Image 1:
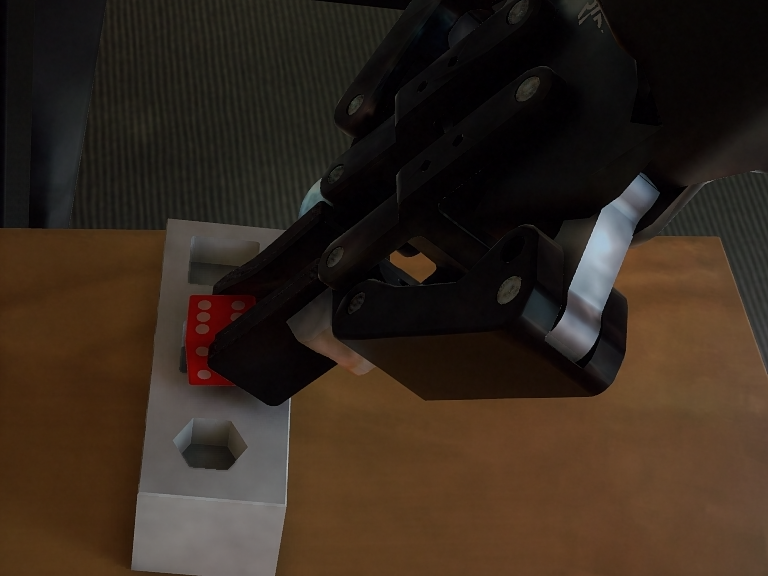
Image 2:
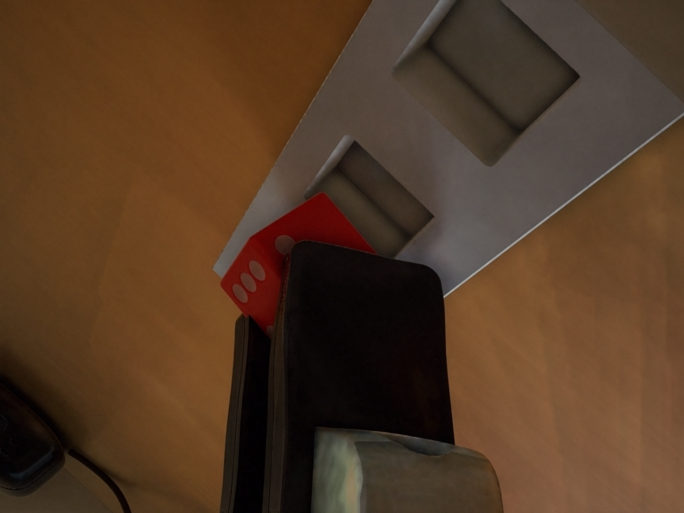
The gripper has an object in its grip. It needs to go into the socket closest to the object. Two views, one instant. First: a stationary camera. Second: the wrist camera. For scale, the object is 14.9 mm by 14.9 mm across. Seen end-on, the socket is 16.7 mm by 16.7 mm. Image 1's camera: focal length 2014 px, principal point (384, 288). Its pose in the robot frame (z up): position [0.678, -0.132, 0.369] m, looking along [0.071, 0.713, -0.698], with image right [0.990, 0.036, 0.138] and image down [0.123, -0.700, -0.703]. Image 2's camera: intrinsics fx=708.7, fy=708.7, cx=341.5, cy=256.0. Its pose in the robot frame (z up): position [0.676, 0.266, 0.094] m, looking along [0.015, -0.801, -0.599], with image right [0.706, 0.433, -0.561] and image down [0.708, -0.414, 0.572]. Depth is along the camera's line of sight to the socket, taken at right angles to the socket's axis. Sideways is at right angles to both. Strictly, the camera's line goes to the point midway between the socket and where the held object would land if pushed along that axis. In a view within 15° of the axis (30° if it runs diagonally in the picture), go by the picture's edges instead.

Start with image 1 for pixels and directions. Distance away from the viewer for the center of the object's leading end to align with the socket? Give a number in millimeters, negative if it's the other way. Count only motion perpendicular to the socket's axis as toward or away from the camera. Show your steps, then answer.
Image 1: leading end at (223, 363), socket at (217, 349)
Image 2: leading end at (336, 251), socket at (365, 206)
Let g be the gap along the axis, d the offset away from image 1's camera, and s the offset to the right in image 1
s ≈ 1.7 mm
In image 1 it looks -3.0 mm out along the axis: 0.69 g + 0.73 d = -3.0
In image 2 it looks 7.7 mm out along the axis: 0.76 g - 0.66 d - 0.01 s = 7.7
Solving: g = 3.6 mm, d = -7.5 mm
Final answer: 7.5

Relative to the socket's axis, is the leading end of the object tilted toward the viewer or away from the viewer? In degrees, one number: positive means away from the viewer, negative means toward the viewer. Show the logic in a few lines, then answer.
If it were straight, the object would be seen about 43° from end-on
It's seen about 44° from end-on
Its rear end leans 44 - 43 = 1° away from the viewer, so its leading end points toward the viewer
Final answer: -1

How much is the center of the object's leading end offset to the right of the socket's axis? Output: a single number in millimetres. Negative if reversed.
1.7

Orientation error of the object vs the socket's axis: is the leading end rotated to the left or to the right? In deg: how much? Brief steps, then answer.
Leading end at (223, 363)
10 mm back along its center line: (221, 332)
If it were straight, that would be at (226, 332)
The difference has a component of 5.6 px to the left
At about 4.47 px/mm, that's 5.6 / 4.47 = 1.3 mm
Its rear end leans asin(1.3 / 10) = 7° that way, so its leading end points to the right
Final answer: 7° right

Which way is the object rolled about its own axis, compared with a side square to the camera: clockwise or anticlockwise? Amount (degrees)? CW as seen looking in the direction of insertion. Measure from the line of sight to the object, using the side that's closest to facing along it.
6° clockwise
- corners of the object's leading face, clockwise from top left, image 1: (192, 339), (257, 339), (254, 387), (188, 386)
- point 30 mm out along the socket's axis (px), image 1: (228, 256)
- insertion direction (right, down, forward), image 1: [-0.14, 0.70, 0.70]
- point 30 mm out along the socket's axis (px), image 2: (226, 342)
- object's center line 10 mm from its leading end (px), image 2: (290, 285)
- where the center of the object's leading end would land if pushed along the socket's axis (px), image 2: (350, 238)
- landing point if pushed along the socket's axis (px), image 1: (222, 373)

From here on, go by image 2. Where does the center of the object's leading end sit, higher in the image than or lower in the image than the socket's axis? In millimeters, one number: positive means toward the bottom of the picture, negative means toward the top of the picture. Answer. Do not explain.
1.8

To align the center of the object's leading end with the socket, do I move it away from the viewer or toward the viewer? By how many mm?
7.5 mm toward
